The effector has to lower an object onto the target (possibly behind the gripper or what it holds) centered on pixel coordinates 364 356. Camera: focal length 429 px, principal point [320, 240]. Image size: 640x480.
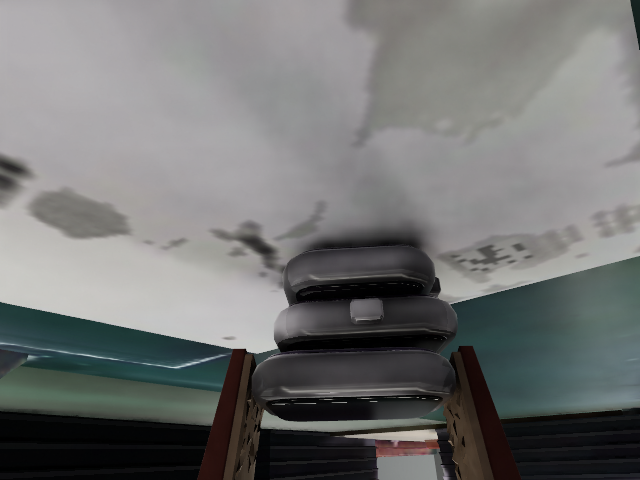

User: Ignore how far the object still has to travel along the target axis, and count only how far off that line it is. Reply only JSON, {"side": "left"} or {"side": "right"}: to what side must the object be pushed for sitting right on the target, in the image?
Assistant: {"side": "right"}
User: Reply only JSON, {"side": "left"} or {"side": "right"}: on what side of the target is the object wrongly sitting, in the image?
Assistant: {"side": "left"}
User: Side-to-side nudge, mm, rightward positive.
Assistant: 4 mm
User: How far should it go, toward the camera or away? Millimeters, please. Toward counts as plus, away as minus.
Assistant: -5 mm
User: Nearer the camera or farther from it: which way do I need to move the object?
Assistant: Farther from it.
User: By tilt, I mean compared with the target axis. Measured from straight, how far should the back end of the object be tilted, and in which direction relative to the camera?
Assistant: 2°, away from the camera
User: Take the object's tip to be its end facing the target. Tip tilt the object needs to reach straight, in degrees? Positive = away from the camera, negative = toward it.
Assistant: -2°
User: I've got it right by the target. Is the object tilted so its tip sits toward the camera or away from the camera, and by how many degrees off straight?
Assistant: Tip away from the camera, 2°
